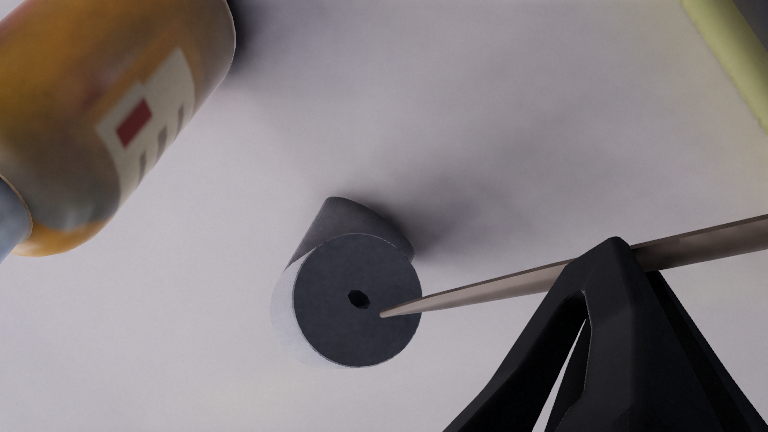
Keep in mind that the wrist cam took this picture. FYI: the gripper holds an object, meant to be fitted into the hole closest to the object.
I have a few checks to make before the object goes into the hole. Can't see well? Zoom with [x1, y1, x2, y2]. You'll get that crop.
[320, 260, 430, 370]
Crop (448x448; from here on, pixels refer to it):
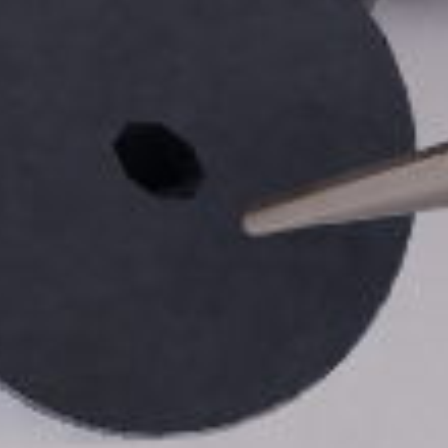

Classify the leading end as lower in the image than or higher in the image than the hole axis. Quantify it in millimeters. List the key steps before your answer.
Leading end at [257, 217], hole at [159, 161]
Gap along the axis ≈ 14.5 mm
Pushed straight in, it lands at [209, 229]
Its miss has a component of 79.4 px down in the image
Scale that way ≈ 12.49 px/mm
Offset = 79.4 / 12.49 = 6.4 mm
So: lower, 6.4 mm

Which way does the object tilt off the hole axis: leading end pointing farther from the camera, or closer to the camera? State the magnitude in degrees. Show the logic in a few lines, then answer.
If it were straight, the object would be seen about 16° from end-on
It's seen about 25° from end-on
Its tail end leans 25 - 16 = 9° farther from the camera, so its leading end points closer to the camera
So: closer, 9°

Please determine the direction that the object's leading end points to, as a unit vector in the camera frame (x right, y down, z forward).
[-0.41, 0.18, 0.89]

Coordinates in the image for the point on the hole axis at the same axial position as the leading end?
[205, 145]

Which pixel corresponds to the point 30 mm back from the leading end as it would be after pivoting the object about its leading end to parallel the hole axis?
[374, 188]
